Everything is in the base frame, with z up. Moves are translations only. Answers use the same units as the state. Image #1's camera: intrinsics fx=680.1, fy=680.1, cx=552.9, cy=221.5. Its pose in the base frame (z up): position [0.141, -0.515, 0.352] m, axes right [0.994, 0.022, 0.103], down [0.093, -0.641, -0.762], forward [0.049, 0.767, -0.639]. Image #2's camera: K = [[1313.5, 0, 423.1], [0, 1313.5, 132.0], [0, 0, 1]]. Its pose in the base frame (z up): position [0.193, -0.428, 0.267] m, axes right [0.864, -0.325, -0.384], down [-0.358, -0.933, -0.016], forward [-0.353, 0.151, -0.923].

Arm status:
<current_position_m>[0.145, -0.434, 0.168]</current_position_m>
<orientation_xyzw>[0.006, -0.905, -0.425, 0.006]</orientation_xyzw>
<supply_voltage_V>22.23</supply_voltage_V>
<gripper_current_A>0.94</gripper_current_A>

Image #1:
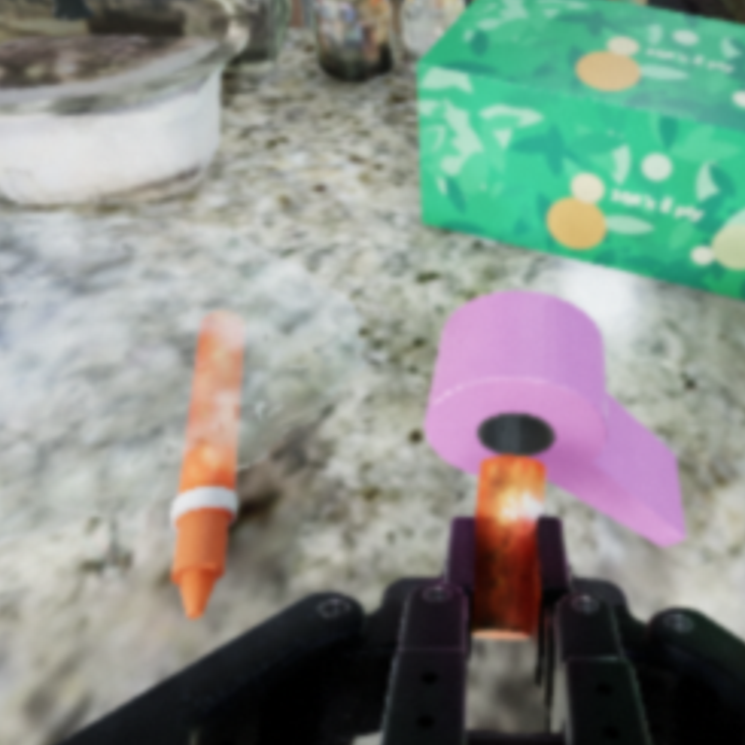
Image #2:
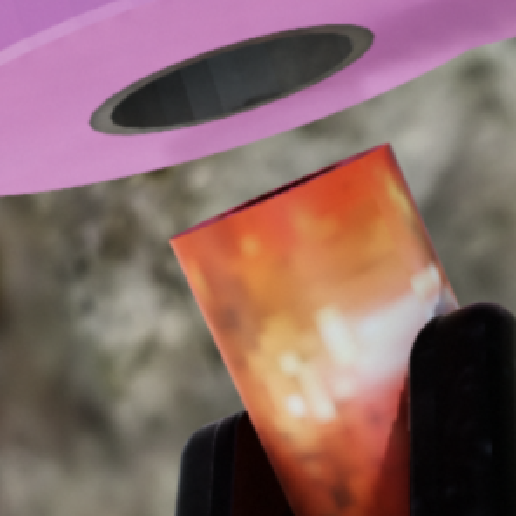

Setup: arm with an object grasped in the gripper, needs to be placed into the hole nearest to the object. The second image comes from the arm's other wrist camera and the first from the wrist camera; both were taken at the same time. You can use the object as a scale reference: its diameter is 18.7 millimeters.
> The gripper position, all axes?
[0.145, -0.434, 0.168]
